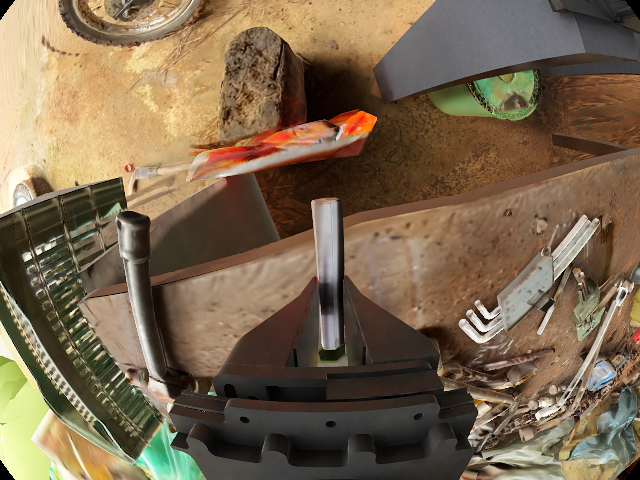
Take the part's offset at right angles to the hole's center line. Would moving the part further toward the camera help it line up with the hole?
Yes
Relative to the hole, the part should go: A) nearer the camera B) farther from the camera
A
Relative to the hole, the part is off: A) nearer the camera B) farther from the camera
B
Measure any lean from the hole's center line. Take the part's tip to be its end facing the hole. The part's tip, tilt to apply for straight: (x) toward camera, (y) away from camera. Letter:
y
